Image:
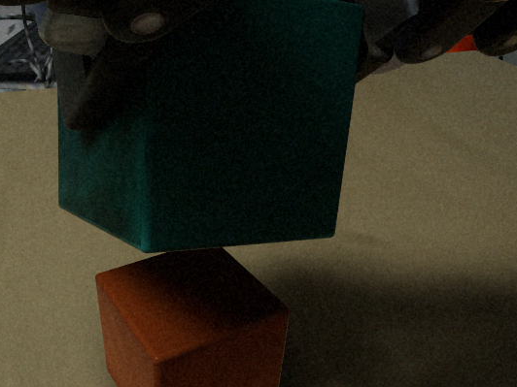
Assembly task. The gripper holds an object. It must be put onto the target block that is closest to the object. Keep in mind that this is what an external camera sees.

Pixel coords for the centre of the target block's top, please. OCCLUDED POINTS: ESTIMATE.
(188, 289)
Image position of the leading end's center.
(188, 222)
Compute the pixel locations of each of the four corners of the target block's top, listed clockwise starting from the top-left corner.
(92, 272), (213, 235), (293, 308), (153, 362)
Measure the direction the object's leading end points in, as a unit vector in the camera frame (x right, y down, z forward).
[-0.06, 0.96, 0.26]
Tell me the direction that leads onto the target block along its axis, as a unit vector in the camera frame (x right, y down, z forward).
[0.02, 0.82, 0.57]
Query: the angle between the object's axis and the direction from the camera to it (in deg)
78.6 degrees
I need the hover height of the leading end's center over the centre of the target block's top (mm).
21.1 mm
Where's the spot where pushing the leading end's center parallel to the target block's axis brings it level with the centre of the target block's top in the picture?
(188, 289)
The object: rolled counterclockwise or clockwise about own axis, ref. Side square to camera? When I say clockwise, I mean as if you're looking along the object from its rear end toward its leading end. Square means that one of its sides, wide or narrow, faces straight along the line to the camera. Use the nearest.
counterclockwise
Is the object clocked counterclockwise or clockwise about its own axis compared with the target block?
counterclockwise
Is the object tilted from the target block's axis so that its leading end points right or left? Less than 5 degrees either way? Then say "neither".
neither
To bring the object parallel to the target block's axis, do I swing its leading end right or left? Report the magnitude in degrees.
right, 3.9 degrees
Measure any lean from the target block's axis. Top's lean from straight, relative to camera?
20.2° away from the camera.
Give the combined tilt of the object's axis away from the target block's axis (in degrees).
20.6 degrees
